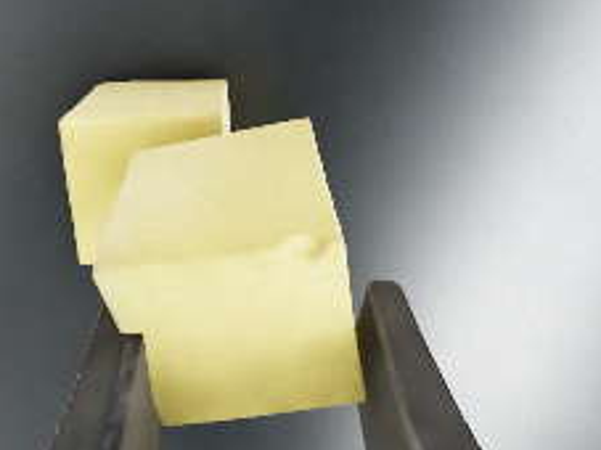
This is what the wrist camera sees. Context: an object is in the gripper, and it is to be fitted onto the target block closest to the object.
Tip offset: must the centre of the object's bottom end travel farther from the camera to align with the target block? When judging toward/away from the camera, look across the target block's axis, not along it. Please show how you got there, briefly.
Leading end at (240, 207), target block at (146, 194)
Gap along the axis ≈ 7.3 mm
Pushed straight on, it lands at (240, 193)
Its miss has a component of 24.9 px closer to the camera
Scale that way ≈ 4.32 px/mm
Offset = 24.9 / 4.32 = 5.8 mm
Answer: yes
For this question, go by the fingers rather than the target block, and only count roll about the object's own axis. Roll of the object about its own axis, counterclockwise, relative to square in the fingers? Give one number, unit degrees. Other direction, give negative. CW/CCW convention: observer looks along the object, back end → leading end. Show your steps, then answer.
Across its leading end, its midline runs from (158, 222) to (324, 191)
Square in the fingers, that would run from (155, 209) to (325, 204)
So it's rolled about 10° counterclockwise
Answer: 10
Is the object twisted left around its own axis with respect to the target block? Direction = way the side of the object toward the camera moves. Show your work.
Across its leading end, its midline runs from (158, 222) to (324, 191)
Matched to the target block, that would run from (155, 208) to (325, 205)
So it's rolled about 11° left
Answer: yes
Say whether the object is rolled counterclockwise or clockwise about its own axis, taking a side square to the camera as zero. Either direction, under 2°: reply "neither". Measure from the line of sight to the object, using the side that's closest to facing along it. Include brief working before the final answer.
Across its leading end, its midline runs from (158, 222) to (324, 191)
Square to the camera, that would run from (155, 207) to (325, 206)
So it's rolled about 13° counterclockwise
Answer: counterclockwise
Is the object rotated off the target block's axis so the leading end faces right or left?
left
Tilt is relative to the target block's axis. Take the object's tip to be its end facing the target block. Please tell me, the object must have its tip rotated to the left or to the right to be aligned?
To the right.
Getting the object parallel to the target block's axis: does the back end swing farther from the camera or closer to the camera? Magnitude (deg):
12° closer
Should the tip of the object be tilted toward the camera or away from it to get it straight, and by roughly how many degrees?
Away from the camera, 12°
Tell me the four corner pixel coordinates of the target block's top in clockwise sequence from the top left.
(57, 118), (223, 115), (228, 265), (77, 265)
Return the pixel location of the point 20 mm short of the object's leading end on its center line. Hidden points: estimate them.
(240, 277)
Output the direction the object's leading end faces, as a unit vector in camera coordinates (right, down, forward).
[0.02, -0.52, 0.86]
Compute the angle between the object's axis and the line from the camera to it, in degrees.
36
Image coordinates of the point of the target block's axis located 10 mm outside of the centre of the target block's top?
(137, 214)
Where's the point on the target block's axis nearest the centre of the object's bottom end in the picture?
(139, 208)
